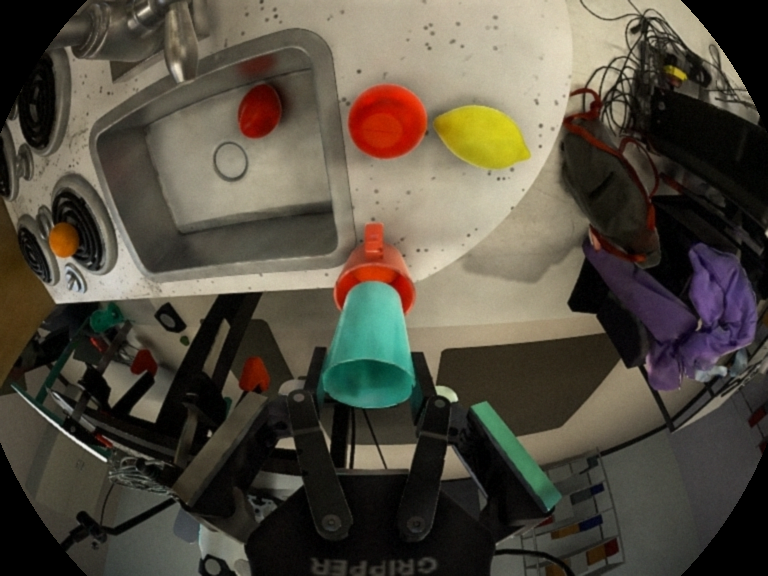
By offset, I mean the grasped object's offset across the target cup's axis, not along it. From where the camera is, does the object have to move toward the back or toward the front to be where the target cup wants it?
back
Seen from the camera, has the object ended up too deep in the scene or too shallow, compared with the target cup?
Too shallow
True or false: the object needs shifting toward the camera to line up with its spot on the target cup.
False
